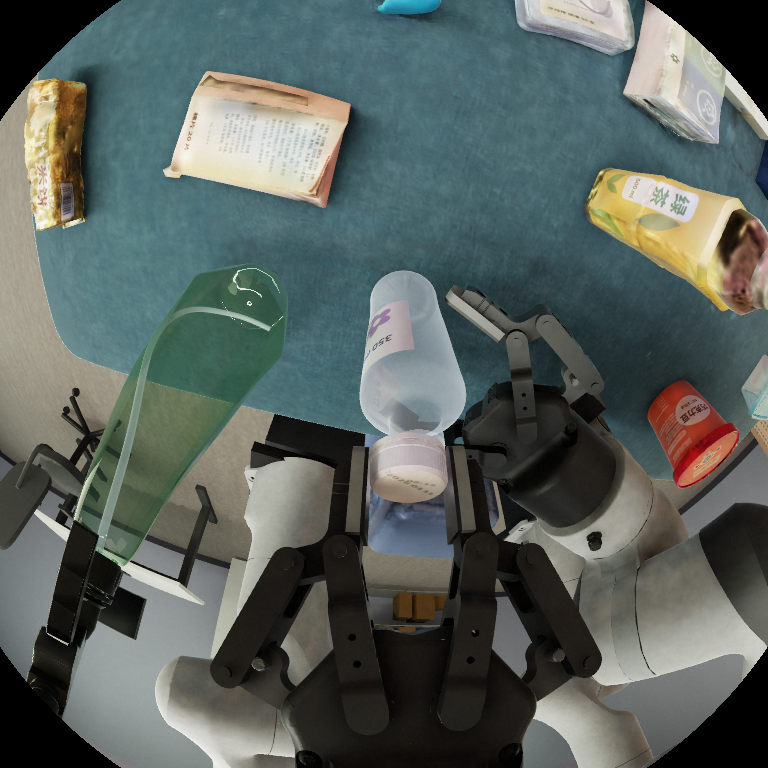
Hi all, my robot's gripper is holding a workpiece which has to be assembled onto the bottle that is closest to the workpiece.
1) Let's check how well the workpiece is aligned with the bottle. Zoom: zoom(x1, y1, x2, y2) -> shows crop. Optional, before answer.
zoom(340, 410, 460, 530)
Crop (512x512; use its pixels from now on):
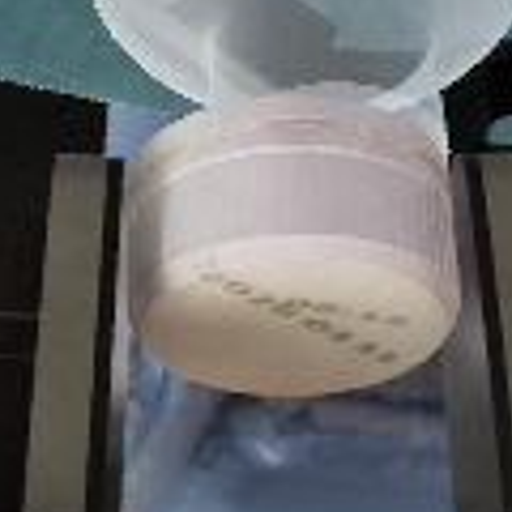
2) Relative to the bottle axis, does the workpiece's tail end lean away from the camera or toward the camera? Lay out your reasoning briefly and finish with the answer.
If it were straight, the workpiece would be seen about 52° from end-on
It's seen about 57° from end-on
Its tail end leans 57 - 52 = 5° away from the camera, so its leading end points toward the camera
Answer: away
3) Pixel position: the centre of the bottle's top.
(329, 162)
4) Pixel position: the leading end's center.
(288, 187)
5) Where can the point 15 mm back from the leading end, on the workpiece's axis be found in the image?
(291, 316)
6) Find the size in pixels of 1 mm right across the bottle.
9.6
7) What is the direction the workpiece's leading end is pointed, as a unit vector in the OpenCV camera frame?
[0.02, -0.71, 0.71]
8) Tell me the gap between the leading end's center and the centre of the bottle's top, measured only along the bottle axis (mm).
3.3 mm
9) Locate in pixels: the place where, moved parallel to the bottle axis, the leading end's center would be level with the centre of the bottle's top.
(287, 162)
